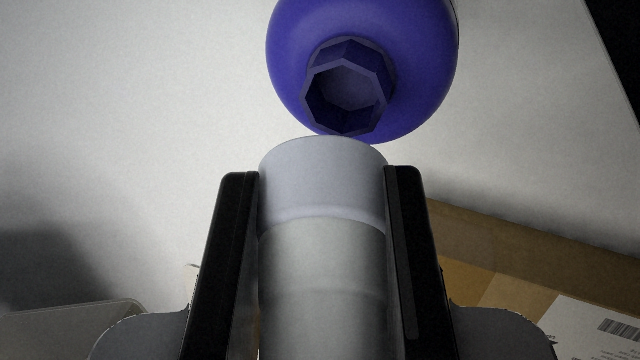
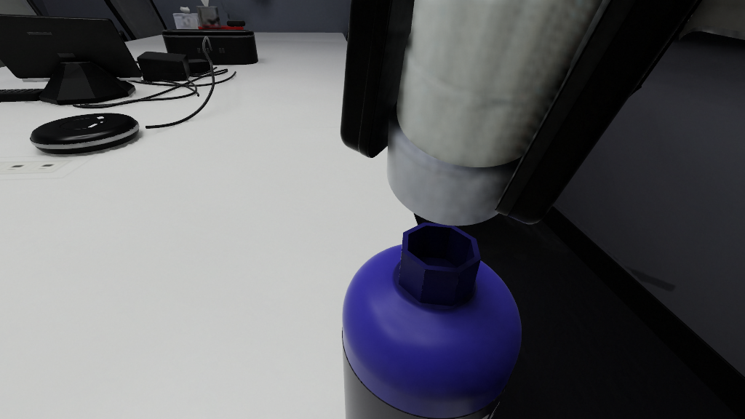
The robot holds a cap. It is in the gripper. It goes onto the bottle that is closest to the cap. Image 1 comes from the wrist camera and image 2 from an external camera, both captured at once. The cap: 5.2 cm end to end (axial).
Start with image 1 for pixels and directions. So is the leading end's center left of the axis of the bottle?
no
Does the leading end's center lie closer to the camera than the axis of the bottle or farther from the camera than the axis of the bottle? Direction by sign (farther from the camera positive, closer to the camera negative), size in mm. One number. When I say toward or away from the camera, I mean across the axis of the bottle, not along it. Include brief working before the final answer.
Image 1: leading end at (323, 172), bottle at (342, 101)
Image 2: leading end at (449, 173), bottle at (440, 245)
Let g be the gap along the axis, d the offset away from image 1's camera, and s the offset to the right in image 1
s ≈ 1.5 mm
In image 1 it looks 13.7 mm out along the axis: 0.49 g + 0.87 d - 0.01 s = 13.7
In image 2 it looks 14.5 mm out along the axis: 0.79 g - 0.52 d - 0.31 s = 14.5
Solving: g = 21.4 mm, d = 3.7 mm
Answer: 3.7
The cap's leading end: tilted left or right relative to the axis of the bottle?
left
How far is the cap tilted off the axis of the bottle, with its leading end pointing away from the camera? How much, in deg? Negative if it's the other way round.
-19
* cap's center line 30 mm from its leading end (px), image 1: (323, 331)
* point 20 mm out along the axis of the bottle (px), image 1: (323, 151)
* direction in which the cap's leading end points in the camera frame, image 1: [0.01, -0.86, 0.52]
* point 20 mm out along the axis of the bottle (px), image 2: (452, 171)
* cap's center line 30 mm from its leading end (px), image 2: (495, 17)
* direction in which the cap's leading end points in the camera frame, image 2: [0.01, 0.54, 0.84]
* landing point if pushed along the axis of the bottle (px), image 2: (435, 254)
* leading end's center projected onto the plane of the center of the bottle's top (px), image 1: (343, 117)
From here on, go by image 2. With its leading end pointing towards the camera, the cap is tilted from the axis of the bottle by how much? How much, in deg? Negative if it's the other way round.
-24
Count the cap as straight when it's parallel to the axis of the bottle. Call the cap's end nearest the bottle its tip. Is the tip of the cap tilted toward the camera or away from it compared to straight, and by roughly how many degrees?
Away from the camera, 24°
